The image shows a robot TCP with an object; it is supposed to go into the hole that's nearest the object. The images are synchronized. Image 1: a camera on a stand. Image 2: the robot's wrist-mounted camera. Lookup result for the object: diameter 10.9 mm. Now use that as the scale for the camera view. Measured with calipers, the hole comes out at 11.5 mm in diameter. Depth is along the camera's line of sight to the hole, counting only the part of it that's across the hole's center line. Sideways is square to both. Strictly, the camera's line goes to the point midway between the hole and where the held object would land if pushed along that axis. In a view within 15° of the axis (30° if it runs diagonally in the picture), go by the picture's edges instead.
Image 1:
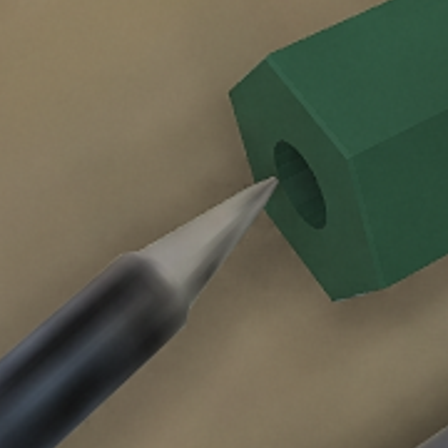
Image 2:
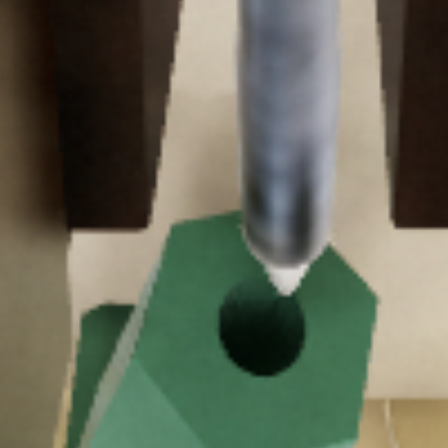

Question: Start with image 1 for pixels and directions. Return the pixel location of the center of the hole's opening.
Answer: [300, 185]
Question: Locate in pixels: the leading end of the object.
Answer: [275, 180]
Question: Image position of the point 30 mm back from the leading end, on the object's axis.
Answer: [90, 346]
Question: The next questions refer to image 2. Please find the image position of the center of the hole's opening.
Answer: [262, 325]
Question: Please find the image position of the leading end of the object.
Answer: [286, 291]
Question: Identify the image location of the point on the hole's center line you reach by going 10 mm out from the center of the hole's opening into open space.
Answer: [283, 289]
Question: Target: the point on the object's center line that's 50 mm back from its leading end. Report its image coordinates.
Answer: [288, 94]
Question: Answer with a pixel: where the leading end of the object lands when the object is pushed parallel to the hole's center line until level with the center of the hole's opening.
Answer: [284, 294]
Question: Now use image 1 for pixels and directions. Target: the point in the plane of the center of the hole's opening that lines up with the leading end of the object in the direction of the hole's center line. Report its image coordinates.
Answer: [281, 176]
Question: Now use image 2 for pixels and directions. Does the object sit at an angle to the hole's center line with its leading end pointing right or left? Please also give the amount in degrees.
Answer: Right, 12 degrees
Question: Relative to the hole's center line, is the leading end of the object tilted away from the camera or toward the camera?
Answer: Away
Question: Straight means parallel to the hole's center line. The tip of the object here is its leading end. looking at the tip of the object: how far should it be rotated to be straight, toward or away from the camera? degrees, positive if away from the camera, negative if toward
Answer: -11°
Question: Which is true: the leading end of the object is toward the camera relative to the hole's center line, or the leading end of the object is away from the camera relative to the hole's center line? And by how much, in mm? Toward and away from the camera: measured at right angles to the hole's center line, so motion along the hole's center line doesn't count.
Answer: Away, 4.9 mm
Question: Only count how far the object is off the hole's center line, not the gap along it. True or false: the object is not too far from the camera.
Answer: False
